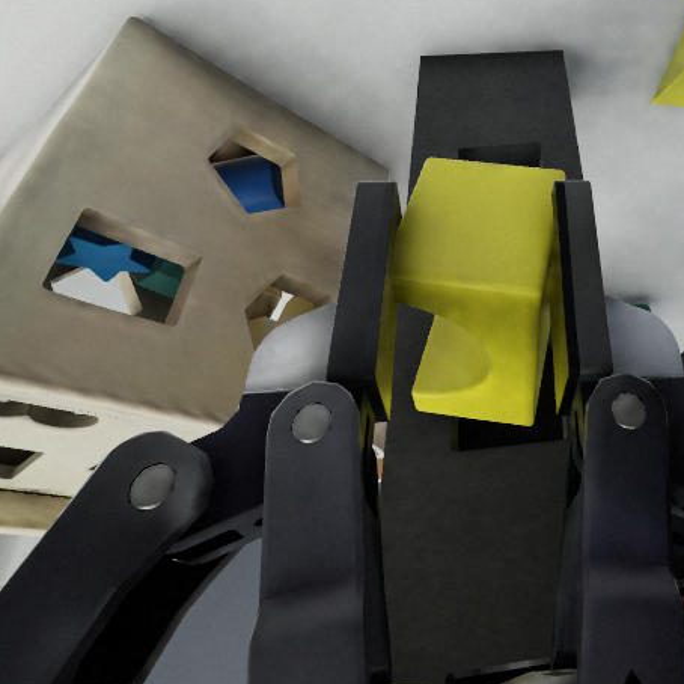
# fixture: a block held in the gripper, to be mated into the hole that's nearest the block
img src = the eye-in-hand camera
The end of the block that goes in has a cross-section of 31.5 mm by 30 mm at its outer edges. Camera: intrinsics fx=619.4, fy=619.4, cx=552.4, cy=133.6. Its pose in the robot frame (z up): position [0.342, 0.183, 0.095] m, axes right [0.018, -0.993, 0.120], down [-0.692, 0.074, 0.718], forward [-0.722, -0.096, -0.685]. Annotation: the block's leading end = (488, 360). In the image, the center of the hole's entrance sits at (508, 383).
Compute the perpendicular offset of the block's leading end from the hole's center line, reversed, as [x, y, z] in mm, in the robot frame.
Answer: [0.0, -4.8, -0.8]
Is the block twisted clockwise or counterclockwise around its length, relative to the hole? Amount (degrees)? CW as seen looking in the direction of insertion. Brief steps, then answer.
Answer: Across its leading end, its midline runs from (433, 351) to (544, 368)
Matched to the hole, that would run from (430, 364) to (544, 356)
So it's rolled about 13° clockwise
=> clockwise, 13 deg
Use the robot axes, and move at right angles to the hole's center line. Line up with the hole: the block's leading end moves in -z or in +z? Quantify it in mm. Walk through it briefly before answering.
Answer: Move right ≈ 4.8 mm, along [0.00, -1.00, -0.05]
Move away from the camera ≈ 0.6 mm, along [0.00, 0.05, -1.00]
z: 4.8 × -0.05 + 0.6 × -1.0 = -0.8 mm
=> -z, 0.8 mm
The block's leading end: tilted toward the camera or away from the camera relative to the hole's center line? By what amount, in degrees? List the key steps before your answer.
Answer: Leading end at (488, 360)
50 mm back along its center line: (478, 248)
If it were straight, that would be at (473, 254)
The difference has a component of 5.5 px away from the camera
At about 4.16 px/mm, that's 5.5 / 4.16 = 1.3 mm
Its tail end leans asin(1.3 / 50) = 1° that way, so its leading end points toward the camera
=> toward, 1 deg
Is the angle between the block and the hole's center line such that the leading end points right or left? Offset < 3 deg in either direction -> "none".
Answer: none
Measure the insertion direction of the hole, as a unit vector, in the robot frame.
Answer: [-1.00, 0.00, 0.00]
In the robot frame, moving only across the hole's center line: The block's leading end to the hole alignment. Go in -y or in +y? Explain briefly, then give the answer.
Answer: Move right ≈ 4.8 mm, along [0.00, -1.00, -0.05]
Move away from the camera ≈ 0.6 mm, along [0.00, 0.05, -1.00]
y: 4.8 × -1.0 + 0.6 × 0.05 = -4.8 mm
=> -y
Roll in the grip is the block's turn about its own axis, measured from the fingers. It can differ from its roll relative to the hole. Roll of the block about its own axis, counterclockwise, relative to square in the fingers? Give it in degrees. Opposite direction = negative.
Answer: -13
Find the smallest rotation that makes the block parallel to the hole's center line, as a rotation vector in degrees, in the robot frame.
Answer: [0, -2, 1]
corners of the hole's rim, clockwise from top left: (453, 333), (558, 325), (570, 441), (450, 451)
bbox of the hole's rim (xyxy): [450, 325, 570, 451]
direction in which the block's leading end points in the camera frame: [-0.03, 0.71, 0.70]
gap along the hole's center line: 19.0 mm
